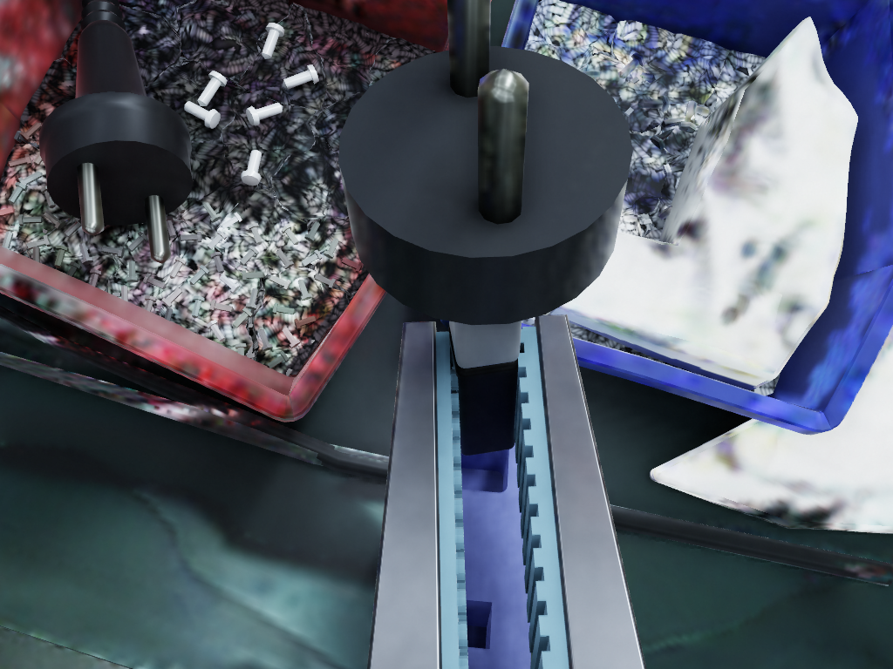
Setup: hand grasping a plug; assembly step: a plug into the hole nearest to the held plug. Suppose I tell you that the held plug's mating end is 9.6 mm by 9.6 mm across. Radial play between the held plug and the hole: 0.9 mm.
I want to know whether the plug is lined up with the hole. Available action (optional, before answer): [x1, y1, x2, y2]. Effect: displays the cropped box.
[280, 260, 590, 570]
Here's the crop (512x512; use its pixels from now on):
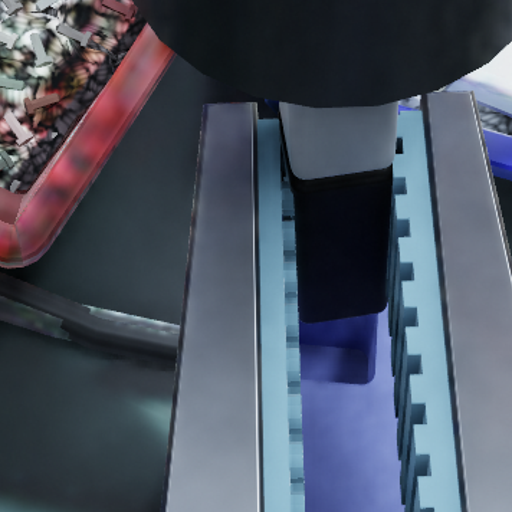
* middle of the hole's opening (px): (327, 337)
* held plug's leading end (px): (336, 281)
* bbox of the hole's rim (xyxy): [274, 290, 378, 386]
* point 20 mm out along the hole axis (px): (340, 243)
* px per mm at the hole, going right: 8.7
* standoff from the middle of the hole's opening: 17.4 mm
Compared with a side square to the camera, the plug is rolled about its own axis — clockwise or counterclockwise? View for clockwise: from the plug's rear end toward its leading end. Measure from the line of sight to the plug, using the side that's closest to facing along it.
counterclockwise
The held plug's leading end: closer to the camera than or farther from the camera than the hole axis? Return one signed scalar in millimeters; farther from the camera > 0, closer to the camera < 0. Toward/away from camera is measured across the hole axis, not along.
-3.0
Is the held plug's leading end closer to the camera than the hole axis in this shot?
yes
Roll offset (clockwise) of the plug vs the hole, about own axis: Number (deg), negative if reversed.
-13
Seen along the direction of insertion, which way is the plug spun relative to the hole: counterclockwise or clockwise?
It's spun counterclockwise.
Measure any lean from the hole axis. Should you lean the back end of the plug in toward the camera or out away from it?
away
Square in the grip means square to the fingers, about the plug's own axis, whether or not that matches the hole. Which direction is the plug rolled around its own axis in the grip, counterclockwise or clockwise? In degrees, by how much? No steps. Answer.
7° counterclockwise
